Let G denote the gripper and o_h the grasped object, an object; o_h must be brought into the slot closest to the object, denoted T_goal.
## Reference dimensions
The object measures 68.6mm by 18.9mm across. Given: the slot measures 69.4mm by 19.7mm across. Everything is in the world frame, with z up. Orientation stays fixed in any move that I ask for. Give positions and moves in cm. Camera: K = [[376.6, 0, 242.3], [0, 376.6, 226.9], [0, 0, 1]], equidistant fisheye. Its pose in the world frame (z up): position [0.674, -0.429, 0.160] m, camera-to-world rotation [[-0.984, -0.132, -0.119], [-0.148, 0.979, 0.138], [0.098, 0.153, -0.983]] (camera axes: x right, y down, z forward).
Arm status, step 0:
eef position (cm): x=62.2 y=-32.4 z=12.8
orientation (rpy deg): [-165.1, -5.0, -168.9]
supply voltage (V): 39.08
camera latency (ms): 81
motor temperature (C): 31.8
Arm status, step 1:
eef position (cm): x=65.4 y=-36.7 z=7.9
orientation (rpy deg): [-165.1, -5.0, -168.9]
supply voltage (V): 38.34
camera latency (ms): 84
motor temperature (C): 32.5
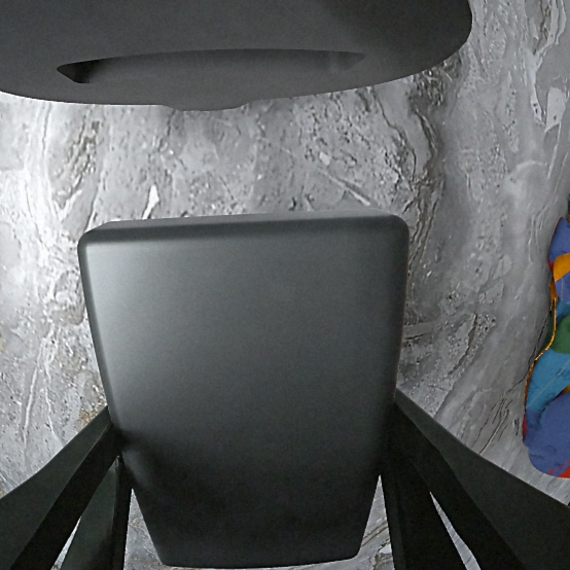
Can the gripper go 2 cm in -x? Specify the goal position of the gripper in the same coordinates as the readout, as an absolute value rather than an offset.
x=63.4 y=-36.7 z=7.9
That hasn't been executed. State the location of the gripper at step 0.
x=62.2 y=-32.4 z=12.8
